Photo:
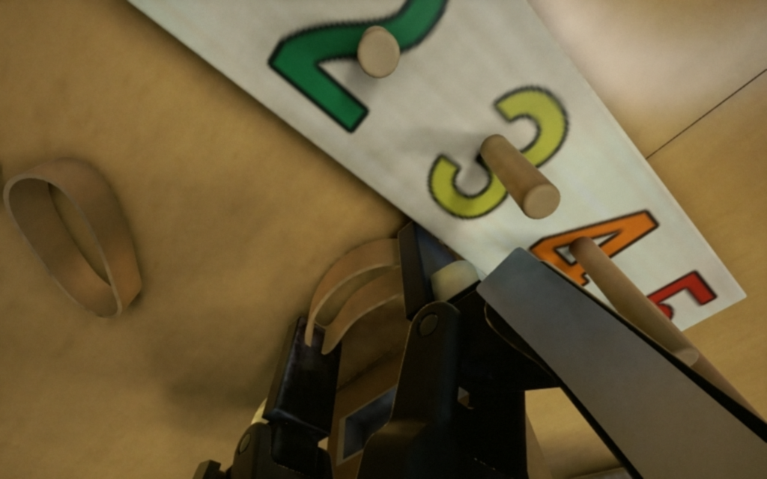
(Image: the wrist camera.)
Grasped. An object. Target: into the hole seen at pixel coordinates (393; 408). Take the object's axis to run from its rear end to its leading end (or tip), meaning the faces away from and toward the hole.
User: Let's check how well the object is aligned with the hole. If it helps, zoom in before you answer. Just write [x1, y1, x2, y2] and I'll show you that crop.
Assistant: [260, 49, 690, 479]
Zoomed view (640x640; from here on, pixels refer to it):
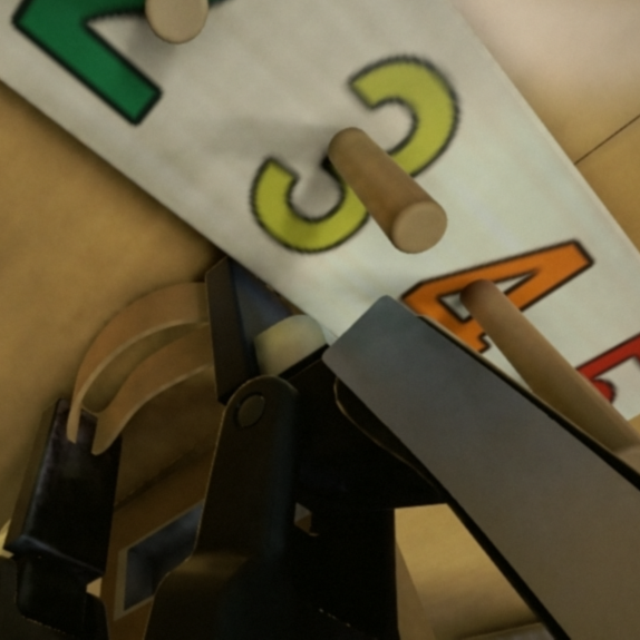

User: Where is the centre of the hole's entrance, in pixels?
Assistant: [199, 535]

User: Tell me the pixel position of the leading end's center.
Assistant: [168, 383]

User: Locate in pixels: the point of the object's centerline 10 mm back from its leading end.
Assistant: [137, 362]

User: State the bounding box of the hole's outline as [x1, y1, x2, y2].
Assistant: [123, 455, 294, 611]

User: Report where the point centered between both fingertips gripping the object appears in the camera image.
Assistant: [159, 354]

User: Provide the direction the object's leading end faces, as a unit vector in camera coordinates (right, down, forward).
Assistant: [0.71, 0.57, 0.41]

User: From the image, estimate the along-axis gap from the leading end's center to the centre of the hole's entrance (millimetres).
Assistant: 34.4

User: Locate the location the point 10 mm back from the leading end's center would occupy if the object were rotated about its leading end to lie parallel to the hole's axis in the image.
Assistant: [137, 362]

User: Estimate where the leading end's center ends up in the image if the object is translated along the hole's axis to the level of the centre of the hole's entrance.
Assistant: [262, 447]

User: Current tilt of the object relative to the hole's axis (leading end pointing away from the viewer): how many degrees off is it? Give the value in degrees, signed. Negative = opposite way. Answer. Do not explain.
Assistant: 0

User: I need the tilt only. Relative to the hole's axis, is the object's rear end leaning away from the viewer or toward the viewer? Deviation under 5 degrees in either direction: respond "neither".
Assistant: neither

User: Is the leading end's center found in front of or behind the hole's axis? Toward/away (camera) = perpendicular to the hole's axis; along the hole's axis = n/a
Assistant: In front

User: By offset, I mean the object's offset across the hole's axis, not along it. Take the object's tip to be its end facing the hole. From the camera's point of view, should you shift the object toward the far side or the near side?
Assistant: The far side
